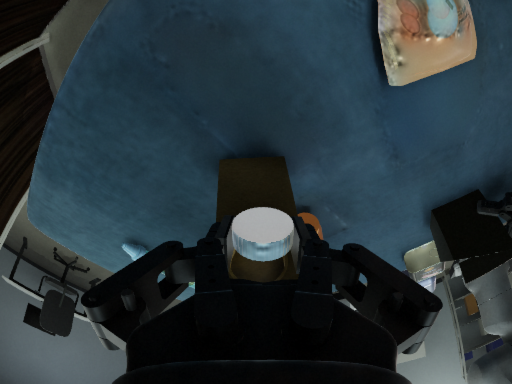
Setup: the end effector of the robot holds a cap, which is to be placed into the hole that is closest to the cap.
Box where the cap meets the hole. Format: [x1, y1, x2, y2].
[210, 190, 340, 320]
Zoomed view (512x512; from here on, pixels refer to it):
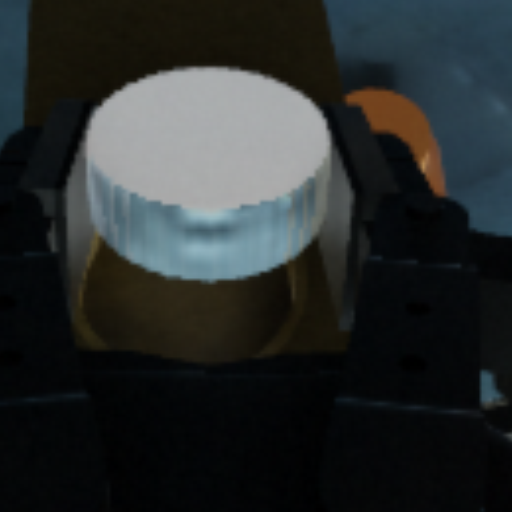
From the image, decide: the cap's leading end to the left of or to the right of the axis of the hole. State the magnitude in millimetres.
Right, 4 mm
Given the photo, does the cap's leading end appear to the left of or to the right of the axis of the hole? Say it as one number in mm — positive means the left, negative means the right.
-4
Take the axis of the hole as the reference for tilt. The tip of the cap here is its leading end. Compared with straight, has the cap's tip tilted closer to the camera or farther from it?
Closer to the camera.
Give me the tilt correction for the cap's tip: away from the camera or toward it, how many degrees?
Away from the camera, 21°
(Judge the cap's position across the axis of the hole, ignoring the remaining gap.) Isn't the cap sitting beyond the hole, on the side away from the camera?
Yes
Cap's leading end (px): (207, 198)
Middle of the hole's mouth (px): (186, 275)
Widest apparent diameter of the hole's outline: 218 px
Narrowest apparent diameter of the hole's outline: 194 px
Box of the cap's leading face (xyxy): [89, 130, 325, 282]
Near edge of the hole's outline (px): (185, 378)
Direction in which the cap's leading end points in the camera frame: [0.00, 0.88, 0.47]
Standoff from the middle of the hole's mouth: 21 mm
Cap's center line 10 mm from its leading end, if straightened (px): (208, 167)
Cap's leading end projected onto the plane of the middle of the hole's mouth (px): (206, 255)
